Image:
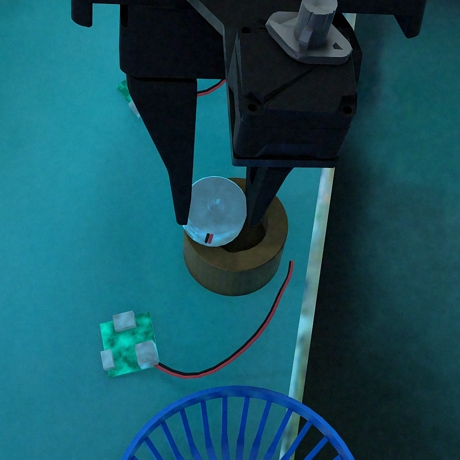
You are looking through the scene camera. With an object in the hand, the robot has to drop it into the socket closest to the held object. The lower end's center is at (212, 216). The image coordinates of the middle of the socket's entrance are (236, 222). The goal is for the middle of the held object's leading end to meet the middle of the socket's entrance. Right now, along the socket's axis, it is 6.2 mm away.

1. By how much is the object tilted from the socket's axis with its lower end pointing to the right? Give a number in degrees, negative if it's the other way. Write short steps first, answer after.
Lower end at (212, 216)
20 mm back along its center line: (218, 197)
If it were straight, that would be at (214, 192)
The difference has a component of 3.8 px to the right
At about 2.79 px/mm, that's 3.8 / 2.79 = 1.4 mm
Its top leans asin(1.4 / 20) = 4° that way, so its lower end points to the left
So: -4
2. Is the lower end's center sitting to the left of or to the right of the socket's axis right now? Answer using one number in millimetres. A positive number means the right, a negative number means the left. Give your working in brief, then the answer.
Lower end at (212, 216), socket at (236, 222)
Gap along the axis ≈ 6.2 mm
Pushed straight in, it lands at (211, 223)
Its miss has a component of 24.2 px to the left
Scale that way ≈ 2.61 px/mm
Offset = 24.2 / 2.61 = 9.3 mm
So: -9.3
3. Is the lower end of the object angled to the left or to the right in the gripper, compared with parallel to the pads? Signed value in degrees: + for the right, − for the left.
1
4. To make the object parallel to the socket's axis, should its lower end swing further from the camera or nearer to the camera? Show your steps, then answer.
Lower end at (212, 216)
20 mm back along its center line: (218, 197)
If it were straight, that would be at (214, 192)
The difference has a component of 4.6 px nearer to the camera
At about 2.47 px/mm, that's 4.6 / 2.47 = 1.9 mm
Its top leans asin(1.9 / 20) = 5° that way, so its lower end points further from the camera
So: Nearer
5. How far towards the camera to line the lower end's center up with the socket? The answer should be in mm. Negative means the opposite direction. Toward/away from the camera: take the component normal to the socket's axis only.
-1.6
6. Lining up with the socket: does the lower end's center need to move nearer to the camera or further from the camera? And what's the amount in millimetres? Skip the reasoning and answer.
1.6 mm further
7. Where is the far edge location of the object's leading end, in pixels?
(216, 187)
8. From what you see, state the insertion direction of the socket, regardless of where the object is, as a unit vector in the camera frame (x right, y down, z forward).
[-0.06, 0.43, 0.90]
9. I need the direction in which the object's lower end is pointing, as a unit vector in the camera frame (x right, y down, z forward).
[-0.12, 0.33, 0.94]
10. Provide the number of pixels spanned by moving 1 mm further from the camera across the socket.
2.3
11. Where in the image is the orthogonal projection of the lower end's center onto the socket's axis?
(237, 215)
